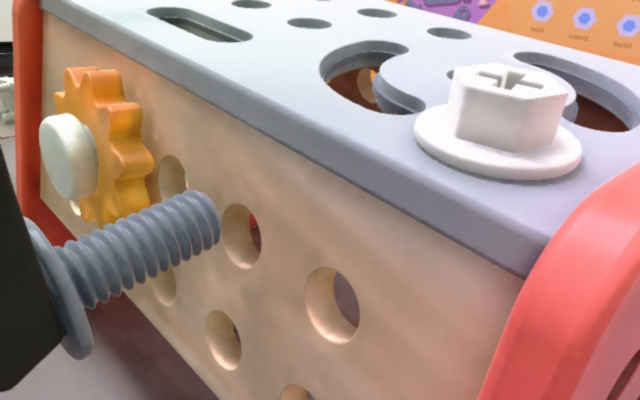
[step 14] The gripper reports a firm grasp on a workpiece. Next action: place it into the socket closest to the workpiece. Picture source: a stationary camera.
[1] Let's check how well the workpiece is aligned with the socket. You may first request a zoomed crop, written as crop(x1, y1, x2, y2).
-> crop(0, 50, 350, 400)
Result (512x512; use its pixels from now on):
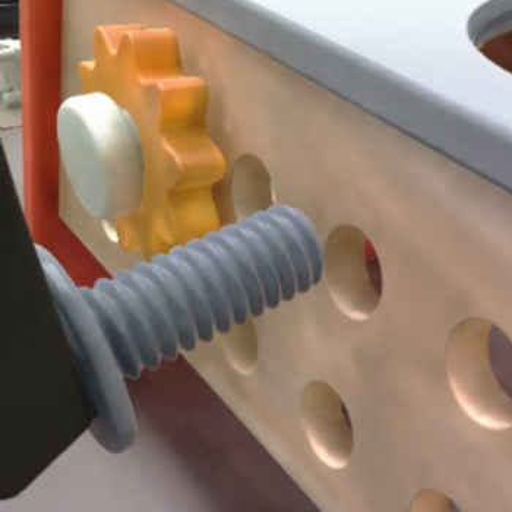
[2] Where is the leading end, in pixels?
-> (305, 241)
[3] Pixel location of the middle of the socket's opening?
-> (351, 272)
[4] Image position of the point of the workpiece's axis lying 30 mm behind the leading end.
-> (139, 318)
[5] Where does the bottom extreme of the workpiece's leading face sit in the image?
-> (321, 279)
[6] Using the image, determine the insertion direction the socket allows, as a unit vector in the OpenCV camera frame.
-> [0.71, -0.14, 0.69]
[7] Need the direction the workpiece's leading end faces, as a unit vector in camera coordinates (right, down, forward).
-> [0.72, -0.37, 0.58]
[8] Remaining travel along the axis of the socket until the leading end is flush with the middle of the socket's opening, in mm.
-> 8 mm
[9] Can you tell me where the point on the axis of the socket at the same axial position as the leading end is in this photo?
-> (312, 281)
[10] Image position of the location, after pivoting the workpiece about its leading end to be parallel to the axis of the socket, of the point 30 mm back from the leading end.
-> (132, 273)
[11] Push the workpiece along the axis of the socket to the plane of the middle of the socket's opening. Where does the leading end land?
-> (344, 234)
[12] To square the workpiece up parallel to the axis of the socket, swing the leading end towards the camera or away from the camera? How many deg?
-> away, 6.6 degrees
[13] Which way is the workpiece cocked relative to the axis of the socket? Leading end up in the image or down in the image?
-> up
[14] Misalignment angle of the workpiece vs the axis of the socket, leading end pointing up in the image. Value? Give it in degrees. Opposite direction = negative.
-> 13.2
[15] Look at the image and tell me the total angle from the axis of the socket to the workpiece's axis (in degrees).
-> 14.7 degrees
